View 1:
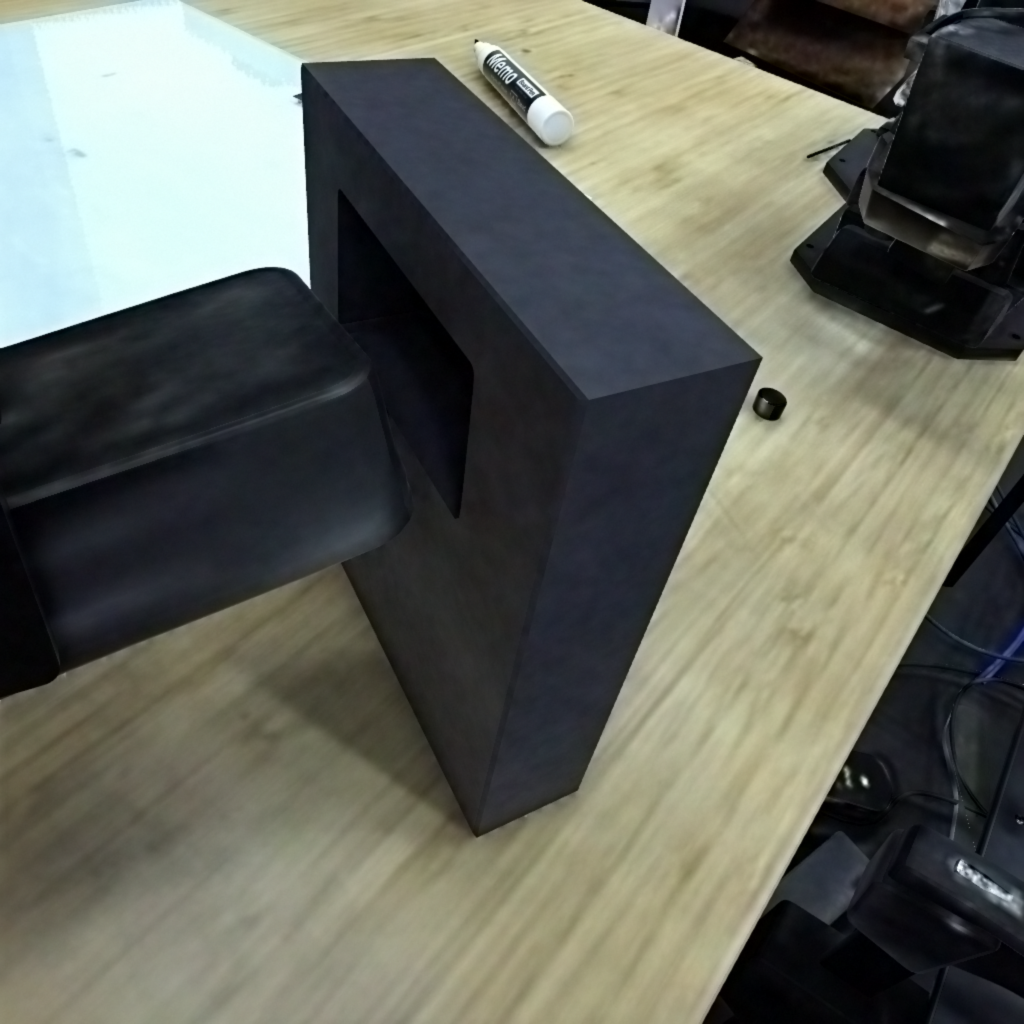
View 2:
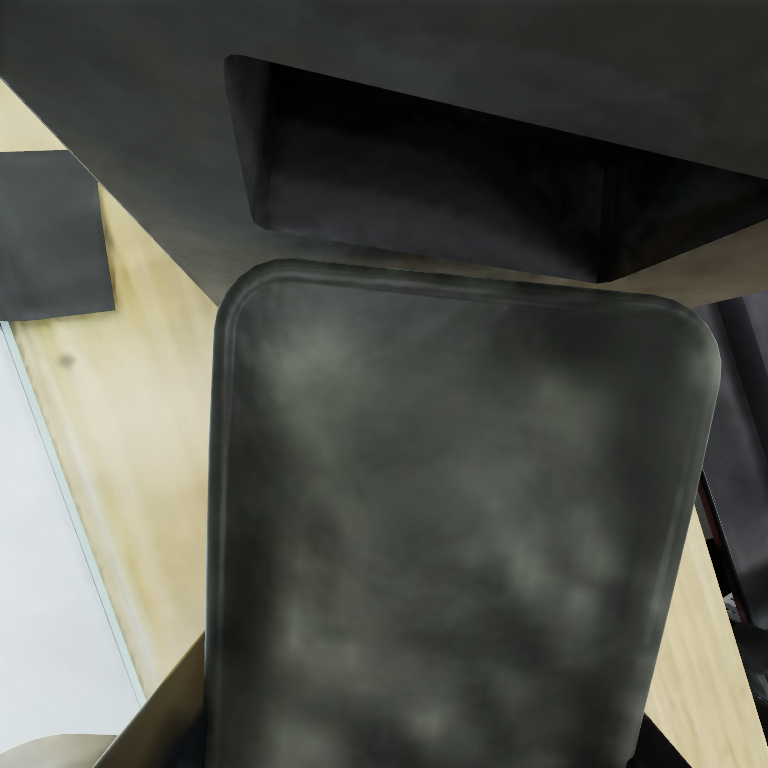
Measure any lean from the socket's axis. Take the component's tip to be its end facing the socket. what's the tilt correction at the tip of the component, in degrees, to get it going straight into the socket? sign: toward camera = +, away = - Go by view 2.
-9.2°
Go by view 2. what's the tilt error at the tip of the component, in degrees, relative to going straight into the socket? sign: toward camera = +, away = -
+9.2°
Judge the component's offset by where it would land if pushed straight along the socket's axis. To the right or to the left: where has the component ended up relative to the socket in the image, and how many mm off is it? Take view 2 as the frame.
To the left, 3.1 mm
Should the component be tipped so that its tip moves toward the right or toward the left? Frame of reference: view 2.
Its tip should move toward the left.
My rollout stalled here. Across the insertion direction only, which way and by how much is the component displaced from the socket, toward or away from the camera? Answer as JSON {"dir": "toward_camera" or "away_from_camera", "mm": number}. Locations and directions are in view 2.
{"dir": "away_from_camera", "mm": 5.6}
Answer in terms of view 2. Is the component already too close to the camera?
No
